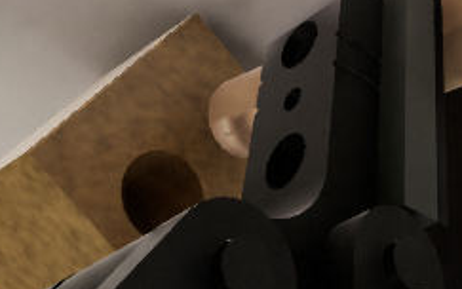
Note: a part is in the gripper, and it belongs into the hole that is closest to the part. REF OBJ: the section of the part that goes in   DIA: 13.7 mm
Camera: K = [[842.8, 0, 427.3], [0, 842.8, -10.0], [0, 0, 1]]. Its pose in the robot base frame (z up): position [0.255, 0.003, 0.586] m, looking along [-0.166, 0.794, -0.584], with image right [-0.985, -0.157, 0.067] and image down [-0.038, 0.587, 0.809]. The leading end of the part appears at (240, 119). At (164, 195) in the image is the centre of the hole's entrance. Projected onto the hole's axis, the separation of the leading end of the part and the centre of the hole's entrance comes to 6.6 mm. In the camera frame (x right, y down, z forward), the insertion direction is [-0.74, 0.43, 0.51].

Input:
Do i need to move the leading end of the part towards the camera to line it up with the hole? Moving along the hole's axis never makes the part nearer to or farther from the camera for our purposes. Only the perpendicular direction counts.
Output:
yes
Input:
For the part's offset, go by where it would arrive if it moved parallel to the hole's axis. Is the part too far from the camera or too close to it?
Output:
Too far from the camera, by 16 mm.
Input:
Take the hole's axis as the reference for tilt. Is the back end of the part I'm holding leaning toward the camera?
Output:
Yes.
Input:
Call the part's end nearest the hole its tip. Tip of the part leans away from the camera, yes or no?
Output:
Yes
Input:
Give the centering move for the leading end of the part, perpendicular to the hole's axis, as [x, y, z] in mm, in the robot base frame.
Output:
[6.9, -5.5, 14.0]
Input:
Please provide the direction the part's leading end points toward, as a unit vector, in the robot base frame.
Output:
[0.61, 0.78, -0.14]
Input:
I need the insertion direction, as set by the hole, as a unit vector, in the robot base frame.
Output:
[0.63, 0.78, 0.00]
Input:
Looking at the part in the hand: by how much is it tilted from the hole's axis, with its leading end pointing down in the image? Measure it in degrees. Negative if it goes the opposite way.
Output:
-5
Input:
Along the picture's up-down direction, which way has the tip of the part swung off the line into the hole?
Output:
Upward
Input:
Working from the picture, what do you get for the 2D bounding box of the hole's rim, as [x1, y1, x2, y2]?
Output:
[121, 150, 203, 243]
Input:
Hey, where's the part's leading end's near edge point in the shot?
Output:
(210, 134)
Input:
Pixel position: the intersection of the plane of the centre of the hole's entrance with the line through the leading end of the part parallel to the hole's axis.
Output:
(216, 132)
